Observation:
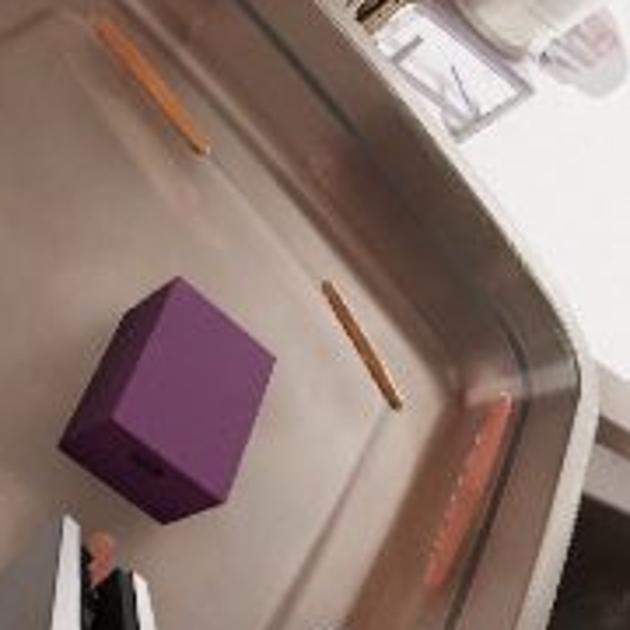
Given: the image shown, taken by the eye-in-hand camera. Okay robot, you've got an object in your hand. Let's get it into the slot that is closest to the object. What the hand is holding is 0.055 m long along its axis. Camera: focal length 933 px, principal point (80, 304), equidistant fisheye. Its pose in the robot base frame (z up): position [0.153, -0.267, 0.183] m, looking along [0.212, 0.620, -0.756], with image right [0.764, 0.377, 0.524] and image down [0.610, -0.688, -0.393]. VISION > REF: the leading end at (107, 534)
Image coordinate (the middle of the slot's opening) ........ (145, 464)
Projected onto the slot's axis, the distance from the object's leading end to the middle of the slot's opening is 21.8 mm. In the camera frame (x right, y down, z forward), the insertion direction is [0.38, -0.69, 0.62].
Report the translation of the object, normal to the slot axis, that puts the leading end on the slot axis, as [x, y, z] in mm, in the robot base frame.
[3.4, 0.0, -3.9]
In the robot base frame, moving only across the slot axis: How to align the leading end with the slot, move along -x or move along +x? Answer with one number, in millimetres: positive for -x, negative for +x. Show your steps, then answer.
Move right ≈ 1.4 mm, along [0.91, 0.00, 0.42]
Move farther from the camera ≈ 5.0 mm, along [0.42, 0.00, -0.91]
x: 1.4 × 0.91 + 5.0 × 0.42 = 3.4 mm
Answer: -3.4
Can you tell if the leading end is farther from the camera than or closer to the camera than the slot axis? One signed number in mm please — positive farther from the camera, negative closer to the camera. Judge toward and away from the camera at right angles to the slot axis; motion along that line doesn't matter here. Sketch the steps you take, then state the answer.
Leading end at (107, 534), slot at (145, 464)
Gap along the axis ≈ 21.8 mm
Pushed straight in, it lands at (144, 450)
Its miss has a component of 12.1 px closer to the camera
Scale that way ≈ 2.43 px/mm
Offset = 12.1 / 2.43 = 5.0 mm
Answer: -5.0
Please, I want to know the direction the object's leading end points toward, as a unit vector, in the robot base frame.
[0.05, 1.00, 0.03]
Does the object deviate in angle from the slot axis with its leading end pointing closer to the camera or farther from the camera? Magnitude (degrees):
0°
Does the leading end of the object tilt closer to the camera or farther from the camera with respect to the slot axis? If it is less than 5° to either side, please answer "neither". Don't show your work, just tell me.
neither
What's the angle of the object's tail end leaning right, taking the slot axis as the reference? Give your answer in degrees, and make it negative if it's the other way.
-3
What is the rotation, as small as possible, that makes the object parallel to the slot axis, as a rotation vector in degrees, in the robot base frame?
[-1, 0, 3]
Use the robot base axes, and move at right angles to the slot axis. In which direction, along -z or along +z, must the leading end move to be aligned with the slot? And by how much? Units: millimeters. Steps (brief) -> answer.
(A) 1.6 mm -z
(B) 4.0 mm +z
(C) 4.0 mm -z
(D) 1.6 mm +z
Move right ≈ 1.4 mm, along [0.91, 0.00, 0.42]
Move farther from the camera ≈ 5.0 mm, along [0.42, 0.00, -0.91]
z: 1.4 × 0.42 + 5.0 × -0.91 = -4.0 mm
Answer: C
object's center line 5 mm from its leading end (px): (97, 554)
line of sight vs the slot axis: 59°
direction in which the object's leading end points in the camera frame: [0.43, -0.66, 0.61]
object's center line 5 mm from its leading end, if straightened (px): (98, 555)
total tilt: 3°
